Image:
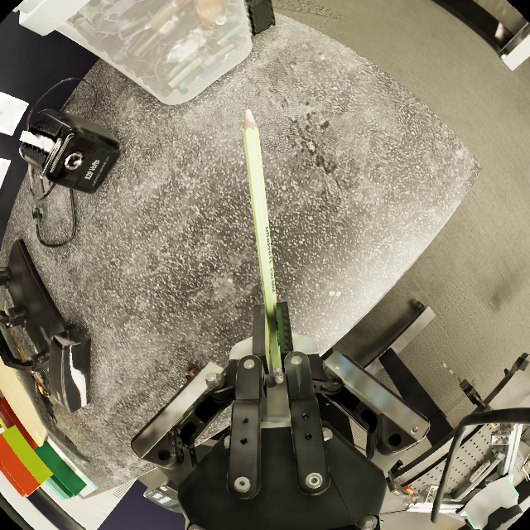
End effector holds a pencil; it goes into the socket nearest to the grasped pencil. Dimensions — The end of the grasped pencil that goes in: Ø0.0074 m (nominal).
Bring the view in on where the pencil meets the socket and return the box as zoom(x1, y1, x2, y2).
zoom(240, 310, 340, 410)
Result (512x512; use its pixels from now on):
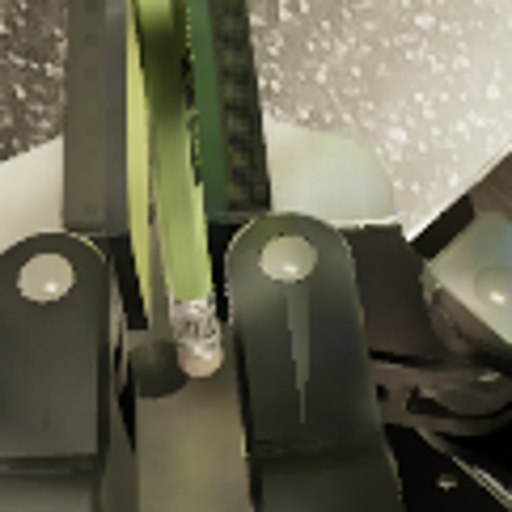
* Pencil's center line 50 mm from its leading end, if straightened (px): [151, 137]

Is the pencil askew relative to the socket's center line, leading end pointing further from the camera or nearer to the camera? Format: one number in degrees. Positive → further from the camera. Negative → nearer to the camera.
0
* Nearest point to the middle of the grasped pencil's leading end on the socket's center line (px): [152, 358]
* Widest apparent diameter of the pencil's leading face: 43 px
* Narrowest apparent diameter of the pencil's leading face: 33 px
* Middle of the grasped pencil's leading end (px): [200, 360]
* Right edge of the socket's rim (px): [192, 360]

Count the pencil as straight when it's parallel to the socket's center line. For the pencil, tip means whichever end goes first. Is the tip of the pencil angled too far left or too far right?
Too far left

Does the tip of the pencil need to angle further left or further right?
Further right
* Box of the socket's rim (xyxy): [117, 340, 193, 399]

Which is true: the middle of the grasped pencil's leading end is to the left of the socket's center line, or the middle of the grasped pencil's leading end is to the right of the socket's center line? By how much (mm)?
Right, 7 mm

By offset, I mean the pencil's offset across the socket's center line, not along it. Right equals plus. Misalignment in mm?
7 mm
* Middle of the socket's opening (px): [155, 369]
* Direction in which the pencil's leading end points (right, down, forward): [0.10, 0.90, 0.43]
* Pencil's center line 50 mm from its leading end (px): [174, 132]

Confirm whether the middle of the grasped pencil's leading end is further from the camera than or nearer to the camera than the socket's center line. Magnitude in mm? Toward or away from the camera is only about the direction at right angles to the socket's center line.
Nearer, 3 mm

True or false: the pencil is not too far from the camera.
True
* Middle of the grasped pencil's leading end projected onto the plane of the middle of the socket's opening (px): [202, 371]
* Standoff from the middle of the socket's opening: 3 mm
